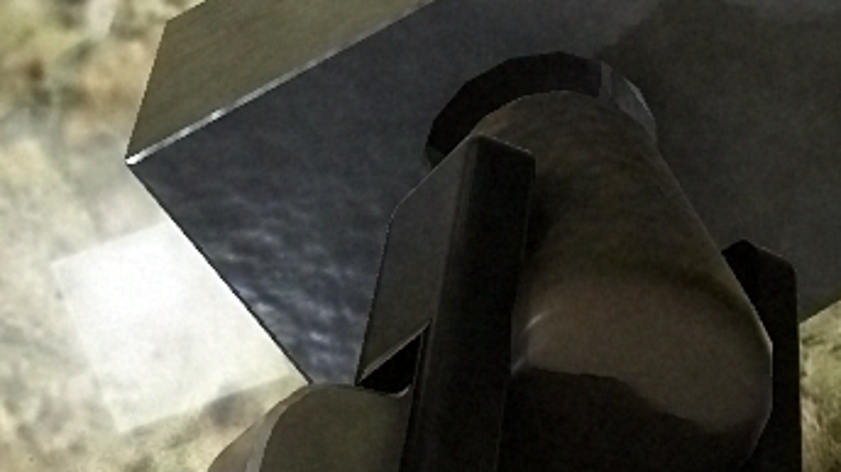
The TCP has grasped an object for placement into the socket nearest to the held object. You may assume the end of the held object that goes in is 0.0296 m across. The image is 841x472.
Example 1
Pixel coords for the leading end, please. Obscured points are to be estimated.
[549, 182]

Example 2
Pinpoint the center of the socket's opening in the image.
[543, 164]

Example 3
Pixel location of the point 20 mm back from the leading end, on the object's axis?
[578, 262]

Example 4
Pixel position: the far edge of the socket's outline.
[584, 254]

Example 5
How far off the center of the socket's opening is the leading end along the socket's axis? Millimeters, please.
2 mm

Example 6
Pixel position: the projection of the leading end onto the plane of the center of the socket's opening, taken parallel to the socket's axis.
[546, 175]

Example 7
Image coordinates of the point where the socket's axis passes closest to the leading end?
[546, 170]

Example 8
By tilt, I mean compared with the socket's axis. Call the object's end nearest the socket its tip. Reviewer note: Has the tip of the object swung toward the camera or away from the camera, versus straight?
The tip has swung 3° away from the camera.

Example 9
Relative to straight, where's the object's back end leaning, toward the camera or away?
It's leaning toward the camera.

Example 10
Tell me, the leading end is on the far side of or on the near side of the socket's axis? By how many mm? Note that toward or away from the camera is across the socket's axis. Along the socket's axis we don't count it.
Far side, 2 mm

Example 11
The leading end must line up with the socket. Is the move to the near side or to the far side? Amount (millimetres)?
Near side, 2 mm

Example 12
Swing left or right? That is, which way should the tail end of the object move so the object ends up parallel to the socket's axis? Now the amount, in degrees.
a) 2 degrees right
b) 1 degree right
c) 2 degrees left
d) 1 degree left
a

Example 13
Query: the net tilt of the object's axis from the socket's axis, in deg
4 degrees
